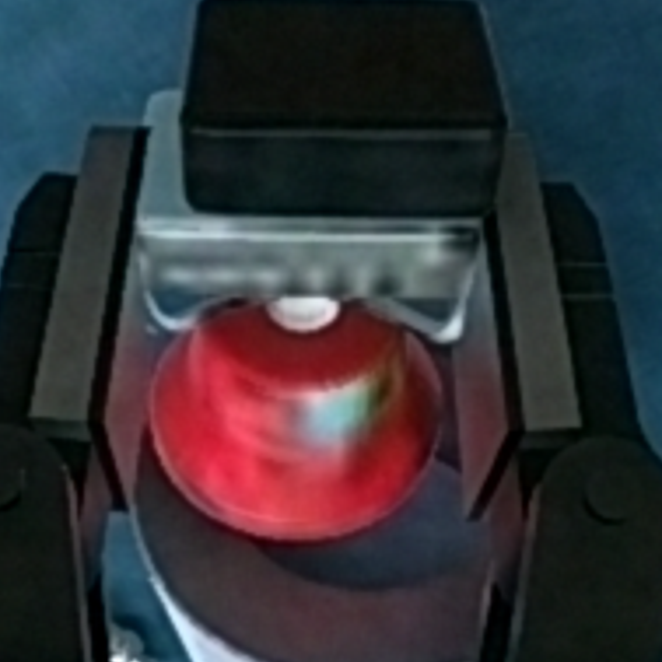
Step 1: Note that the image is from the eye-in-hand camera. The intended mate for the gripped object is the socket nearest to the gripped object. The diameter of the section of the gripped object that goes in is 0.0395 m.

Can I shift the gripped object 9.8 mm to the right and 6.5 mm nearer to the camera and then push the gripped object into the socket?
No. Swing the gripped object's back end 7° to the left, pivoting on its leading end. Then make that move, and push it straight in.
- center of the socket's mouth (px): x=372, y=458
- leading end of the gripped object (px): x=295, y=421
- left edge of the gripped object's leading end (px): x=154, y=425
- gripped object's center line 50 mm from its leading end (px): x=309, y=159
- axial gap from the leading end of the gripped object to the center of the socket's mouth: 2.2 mm
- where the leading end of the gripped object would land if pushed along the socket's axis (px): x=297, y=429
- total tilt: 7°
